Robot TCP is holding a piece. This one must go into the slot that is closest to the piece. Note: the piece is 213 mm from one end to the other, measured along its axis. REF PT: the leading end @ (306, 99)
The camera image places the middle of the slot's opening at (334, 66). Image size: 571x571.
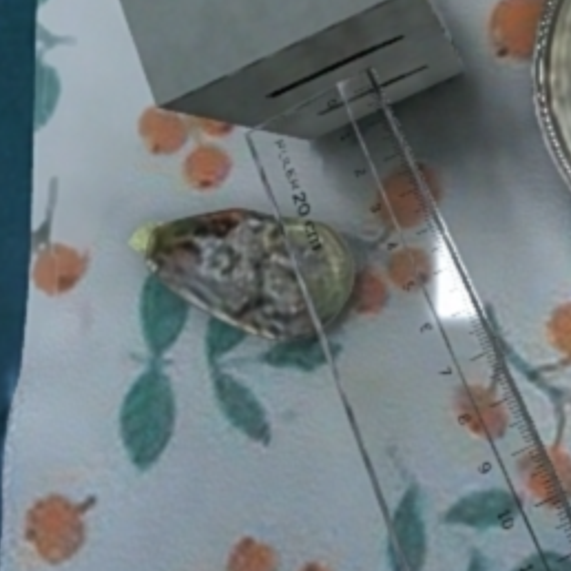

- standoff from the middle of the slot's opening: 6.8 mm
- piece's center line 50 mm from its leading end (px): (380, 279)

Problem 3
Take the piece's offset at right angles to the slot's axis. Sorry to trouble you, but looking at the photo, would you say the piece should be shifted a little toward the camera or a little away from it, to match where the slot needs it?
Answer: away

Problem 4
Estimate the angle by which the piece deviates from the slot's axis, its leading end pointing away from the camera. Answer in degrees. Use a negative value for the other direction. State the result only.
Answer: 12
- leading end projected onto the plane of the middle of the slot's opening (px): (297, 75)
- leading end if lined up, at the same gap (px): (343, 89)
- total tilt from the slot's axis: 12°
